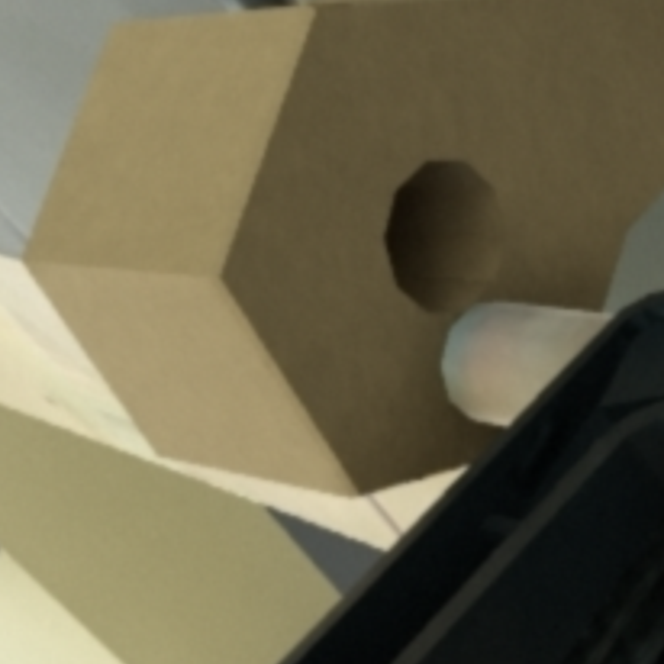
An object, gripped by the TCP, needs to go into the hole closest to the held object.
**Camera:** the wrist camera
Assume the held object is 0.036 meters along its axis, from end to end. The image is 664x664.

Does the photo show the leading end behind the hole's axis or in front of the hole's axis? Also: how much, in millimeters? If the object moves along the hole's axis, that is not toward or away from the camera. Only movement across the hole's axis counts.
3.1 mm behind

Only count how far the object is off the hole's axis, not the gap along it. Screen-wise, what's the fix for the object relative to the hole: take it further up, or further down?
Take it further up on the screen.

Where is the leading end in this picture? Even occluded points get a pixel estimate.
x=480, y=359

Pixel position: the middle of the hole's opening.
x=446, y=236

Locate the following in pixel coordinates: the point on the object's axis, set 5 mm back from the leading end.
x=535, y=367

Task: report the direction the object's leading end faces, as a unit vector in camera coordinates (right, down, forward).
[-0.66, -0.06, 0.75]

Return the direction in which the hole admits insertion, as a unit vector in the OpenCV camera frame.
[-0.67, -0.04, 0.74]

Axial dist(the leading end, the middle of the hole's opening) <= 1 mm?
yes

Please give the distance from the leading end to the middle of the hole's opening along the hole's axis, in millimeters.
0.5

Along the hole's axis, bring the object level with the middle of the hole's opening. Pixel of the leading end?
x=474, y=358

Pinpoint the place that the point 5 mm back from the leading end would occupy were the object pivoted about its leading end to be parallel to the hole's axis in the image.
x=535, y=366
